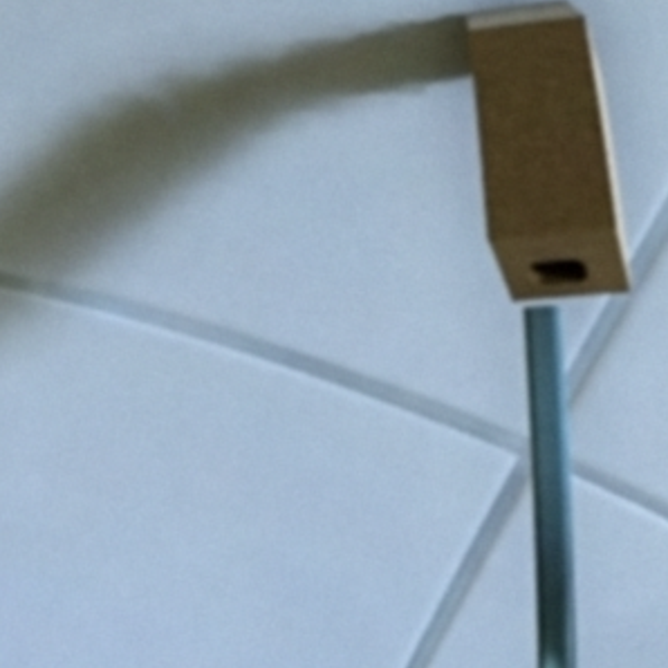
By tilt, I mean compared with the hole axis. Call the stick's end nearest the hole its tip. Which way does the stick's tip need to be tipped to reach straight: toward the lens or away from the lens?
Away from the lens, by 12°.
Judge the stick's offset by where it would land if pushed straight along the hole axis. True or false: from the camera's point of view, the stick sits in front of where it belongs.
False
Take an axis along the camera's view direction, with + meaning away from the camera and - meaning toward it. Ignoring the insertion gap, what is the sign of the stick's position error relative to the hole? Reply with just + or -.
+
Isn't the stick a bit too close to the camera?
No
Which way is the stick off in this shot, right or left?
It's off to the left.
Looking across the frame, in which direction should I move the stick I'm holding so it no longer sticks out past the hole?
To the right.
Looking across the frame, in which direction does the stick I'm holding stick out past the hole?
To the left.
